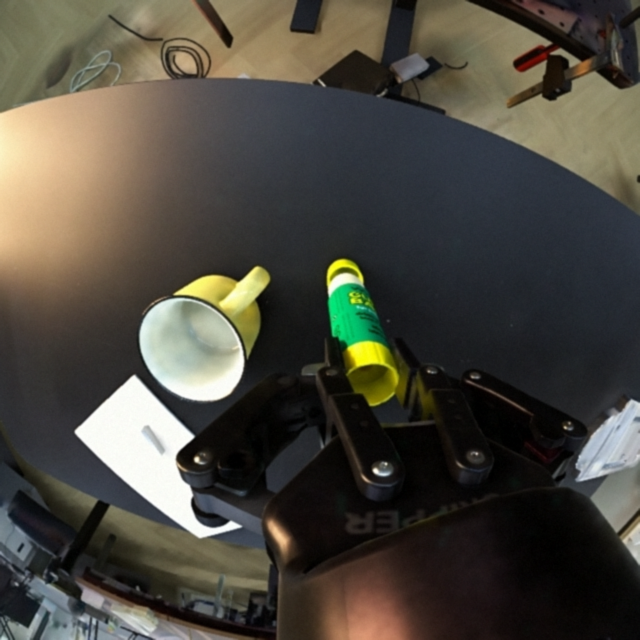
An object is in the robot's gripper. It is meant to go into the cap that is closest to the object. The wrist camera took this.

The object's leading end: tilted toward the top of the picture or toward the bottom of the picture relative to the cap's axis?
up
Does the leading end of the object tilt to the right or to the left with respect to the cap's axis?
left
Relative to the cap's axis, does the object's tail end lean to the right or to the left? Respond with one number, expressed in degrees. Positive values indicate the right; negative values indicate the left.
4
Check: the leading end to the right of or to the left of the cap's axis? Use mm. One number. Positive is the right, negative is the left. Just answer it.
-1
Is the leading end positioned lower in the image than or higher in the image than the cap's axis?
higher
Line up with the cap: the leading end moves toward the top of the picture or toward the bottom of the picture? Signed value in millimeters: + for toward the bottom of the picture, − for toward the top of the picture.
3
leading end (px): (345, 287)
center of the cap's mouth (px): (345, 282)
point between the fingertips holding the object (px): (362, 354)
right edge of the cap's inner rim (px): (361, 282)
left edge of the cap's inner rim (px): (328, 282)
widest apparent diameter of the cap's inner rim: 32 px
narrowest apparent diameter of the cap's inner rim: 31 px
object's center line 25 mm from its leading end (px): (349, 303)
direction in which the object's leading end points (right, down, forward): [-0.04, -0.51, 0.86]
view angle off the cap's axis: 15 degrees
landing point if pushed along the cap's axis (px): (344, 279)
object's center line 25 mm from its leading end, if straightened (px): (347, 297)
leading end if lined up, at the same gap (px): (346, 291)
